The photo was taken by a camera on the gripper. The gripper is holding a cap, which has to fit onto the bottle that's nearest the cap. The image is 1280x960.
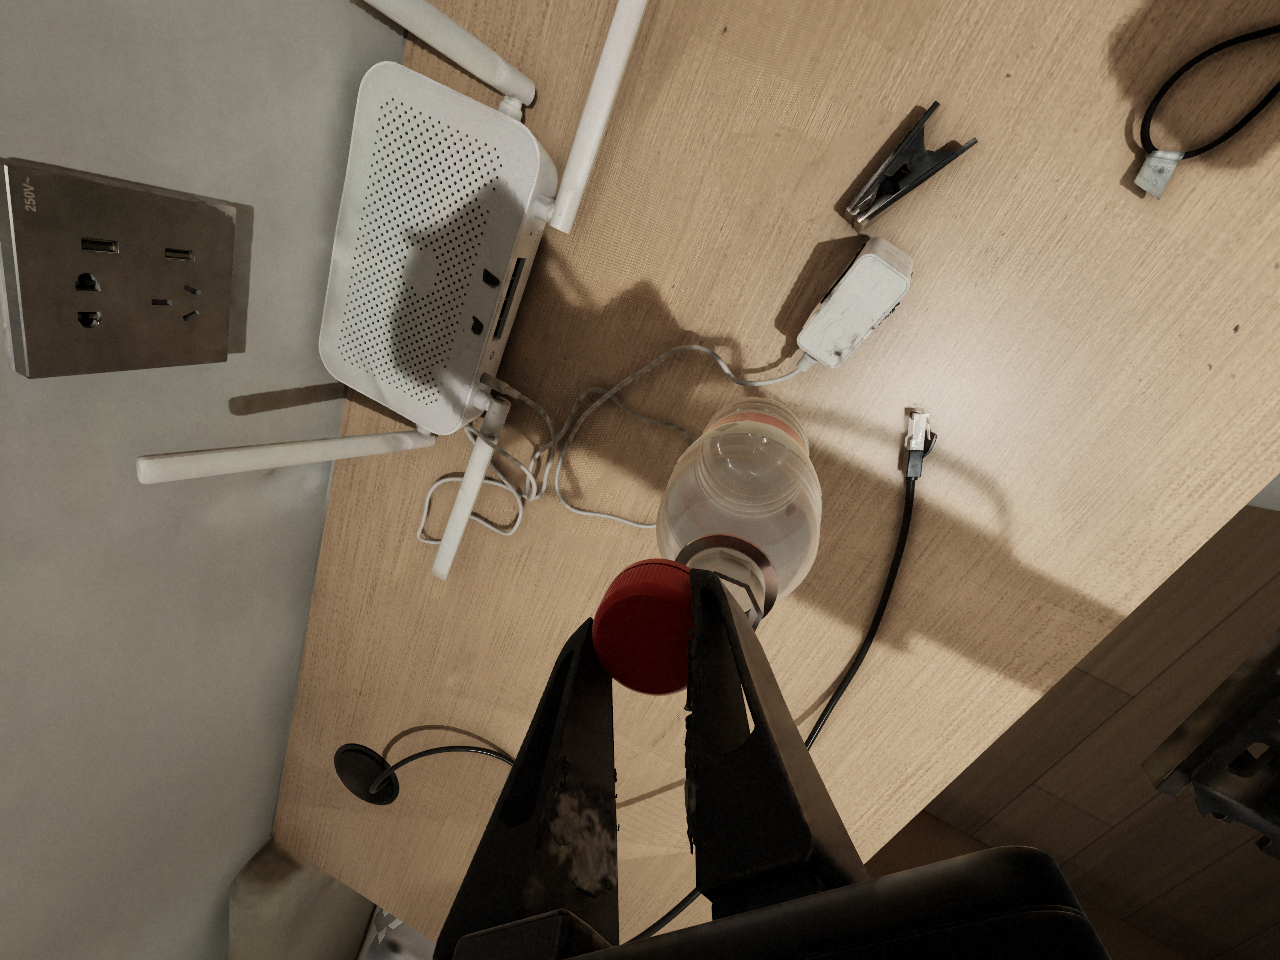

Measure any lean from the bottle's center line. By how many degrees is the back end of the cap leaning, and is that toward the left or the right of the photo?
2°, toward the right.
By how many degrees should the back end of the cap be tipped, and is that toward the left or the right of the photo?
2°, toward the left.
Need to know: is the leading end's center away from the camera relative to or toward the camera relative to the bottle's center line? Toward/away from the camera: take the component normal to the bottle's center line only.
toward
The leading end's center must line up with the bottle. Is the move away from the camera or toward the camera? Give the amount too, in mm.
away, 0.8 mm
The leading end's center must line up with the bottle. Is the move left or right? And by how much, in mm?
right, 14.5 mm
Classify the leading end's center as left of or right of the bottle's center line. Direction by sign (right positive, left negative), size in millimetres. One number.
-14.5
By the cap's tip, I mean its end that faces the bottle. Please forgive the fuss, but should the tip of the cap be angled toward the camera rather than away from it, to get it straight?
Yes
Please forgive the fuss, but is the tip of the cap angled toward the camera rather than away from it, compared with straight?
No
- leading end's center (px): (661, 611)
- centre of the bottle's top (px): (716, 611)
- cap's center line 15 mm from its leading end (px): (650, 641)
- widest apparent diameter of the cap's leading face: 115 px
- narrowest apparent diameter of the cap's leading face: 101 px
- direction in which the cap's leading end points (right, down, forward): [0.21, -0.22, 0.95]
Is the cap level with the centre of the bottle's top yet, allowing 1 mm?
no
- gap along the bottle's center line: 10.2 mm
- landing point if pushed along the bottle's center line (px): (669, 592)
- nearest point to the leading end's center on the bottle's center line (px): (711, 632)
